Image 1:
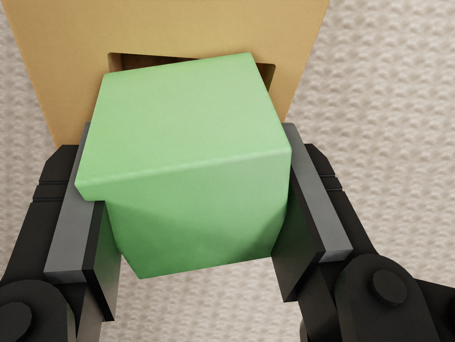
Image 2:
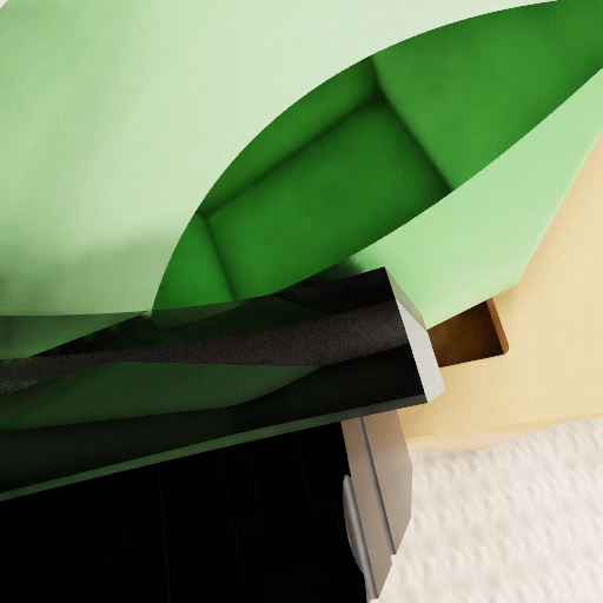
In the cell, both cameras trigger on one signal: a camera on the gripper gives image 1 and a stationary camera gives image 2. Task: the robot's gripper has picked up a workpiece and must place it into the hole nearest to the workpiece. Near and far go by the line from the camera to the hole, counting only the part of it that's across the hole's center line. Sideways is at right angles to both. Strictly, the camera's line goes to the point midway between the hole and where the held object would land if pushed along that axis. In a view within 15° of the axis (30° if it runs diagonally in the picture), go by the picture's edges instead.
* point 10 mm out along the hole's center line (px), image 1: (193, 147)
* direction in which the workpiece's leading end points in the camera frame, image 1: [-0.14, -0.71, 0.69]
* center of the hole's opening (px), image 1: (190, 123)
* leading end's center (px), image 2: (329, 243)
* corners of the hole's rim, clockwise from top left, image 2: (208, 195), (416, 83), (511, 353), (234, 410)
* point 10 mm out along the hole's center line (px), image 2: (290, 232)
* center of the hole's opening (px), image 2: (321, 254)
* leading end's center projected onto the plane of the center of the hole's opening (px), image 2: (333, 247)
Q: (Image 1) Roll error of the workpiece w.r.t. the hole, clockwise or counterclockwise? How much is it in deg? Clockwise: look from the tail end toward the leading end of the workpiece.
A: counterclockwise, 13.4 deg
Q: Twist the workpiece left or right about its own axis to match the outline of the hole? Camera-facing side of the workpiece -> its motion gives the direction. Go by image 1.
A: right
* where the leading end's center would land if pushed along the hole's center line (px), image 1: (190, 117)
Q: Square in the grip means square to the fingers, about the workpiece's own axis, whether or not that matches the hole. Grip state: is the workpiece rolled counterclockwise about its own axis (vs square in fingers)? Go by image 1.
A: yes
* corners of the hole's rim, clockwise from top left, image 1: (106, 52), (276, 64), (245, 168), (124, 169)
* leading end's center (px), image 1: (190, 121)
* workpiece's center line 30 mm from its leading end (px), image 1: (198, 204)
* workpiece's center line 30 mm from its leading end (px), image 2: (199, 105)
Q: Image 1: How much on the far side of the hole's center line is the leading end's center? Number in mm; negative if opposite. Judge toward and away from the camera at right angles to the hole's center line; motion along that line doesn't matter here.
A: -2.3
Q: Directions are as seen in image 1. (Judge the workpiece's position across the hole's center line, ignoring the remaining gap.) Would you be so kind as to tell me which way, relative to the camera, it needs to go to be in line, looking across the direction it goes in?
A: Away from the camera
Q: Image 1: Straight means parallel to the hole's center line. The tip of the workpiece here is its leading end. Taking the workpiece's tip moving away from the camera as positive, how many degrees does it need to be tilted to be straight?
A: -4.4°
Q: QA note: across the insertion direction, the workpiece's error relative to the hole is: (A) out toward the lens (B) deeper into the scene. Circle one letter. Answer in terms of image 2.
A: A
